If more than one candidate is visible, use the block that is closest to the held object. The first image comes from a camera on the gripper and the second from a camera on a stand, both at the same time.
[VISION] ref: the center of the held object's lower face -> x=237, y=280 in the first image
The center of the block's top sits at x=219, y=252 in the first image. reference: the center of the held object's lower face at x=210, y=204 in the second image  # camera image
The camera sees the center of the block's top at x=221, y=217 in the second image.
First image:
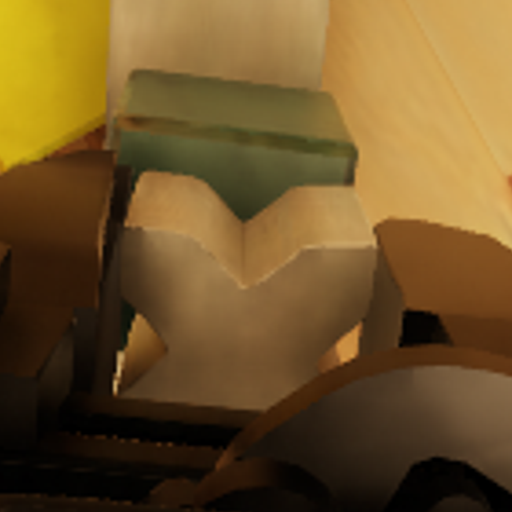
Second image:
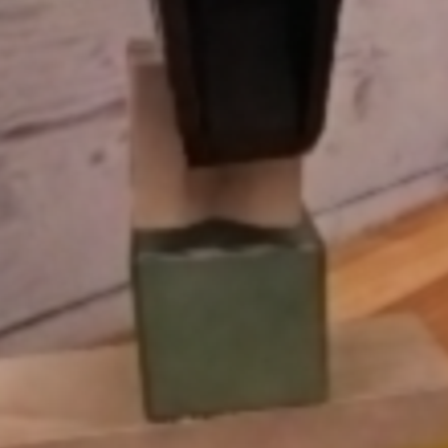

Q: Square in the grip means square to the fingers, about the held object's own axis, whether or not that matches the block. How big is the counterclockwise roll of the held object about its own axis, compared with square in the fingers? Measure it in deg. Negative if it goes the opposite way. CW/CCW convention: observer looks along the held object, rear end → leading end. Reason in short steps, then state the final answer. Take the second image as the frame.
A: Across its leading end, its midline runs from x=131, y=206 to x=286, y=202
Square in the fingers, that would run from x=131, y=206 to x=286, y=202
So it's rolled about 0°
Final answer: 0

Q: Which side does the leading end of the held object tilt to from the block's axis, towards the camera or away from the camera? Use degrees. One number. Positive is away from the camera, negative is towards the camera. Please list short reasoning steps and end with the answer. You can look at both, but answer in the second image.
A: If it were straight, the held object would be seen about 72° from end-on
It's seen about 73° from end-on
Its rear end leans 73 - 72 = 1° away from the camera, so its leading end points towards the camera
Final answer: -1

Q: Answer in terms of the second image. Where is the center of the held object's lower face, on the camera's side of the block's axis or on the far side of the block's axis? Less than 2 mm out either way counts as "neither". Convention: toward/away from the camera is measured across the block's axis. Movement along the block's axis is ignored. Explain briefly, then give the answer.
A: The second image: leading end at x=210, y=204, block at x=221, y=217
The first image: leading end at x=237, y=280, block at x=219, y=252
Let g be the gap along the axis, d the offset away from the second image's camera, and s the offset to the right in the second image
s ≈ -1.8 mm
In the second image it looks 2.2 mm out along the axis: 0.94 g + 0.33 d = 2.2
In the first image it looks 2.2 mm across the axis (right is positive): -0.99 d + 0.16 s = 2.2
Solving: g = 3.2 mm, d = -2.5 mm
Final answer: camera's side

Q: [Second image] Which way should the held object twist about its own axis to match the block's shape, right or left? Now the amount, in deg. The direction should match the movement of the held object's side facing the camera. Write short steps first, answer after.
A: Across its leading end, its midline runs from x=131, y=206 to x=286, y=202
Matched to the block, that would run from x=131, y=205 to x=287, y=203
So it's rolled about 2° right
Final answer: left, 2°

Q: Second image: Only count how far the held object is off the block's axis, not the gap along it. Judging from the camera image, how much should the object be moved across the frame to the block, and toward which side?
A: 1.8 mm toward the right

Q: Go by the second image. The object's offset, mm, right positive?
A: -1.8 mm
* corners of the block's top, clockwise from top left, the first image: x=110, y=114, x=362, y=146, x=321, y=383, x=84, y=352
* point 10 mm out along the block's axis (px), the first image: x=218, y=284
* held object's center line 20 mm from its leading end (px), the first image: x=238, y=342
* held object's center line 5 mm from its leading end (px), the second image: x=210, y=174
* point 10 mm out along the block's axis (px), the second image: x=218, y=158
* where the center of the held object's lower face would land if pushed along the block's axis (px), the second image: x=211, y=223
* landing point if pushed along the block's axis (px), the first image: x=237, y=270
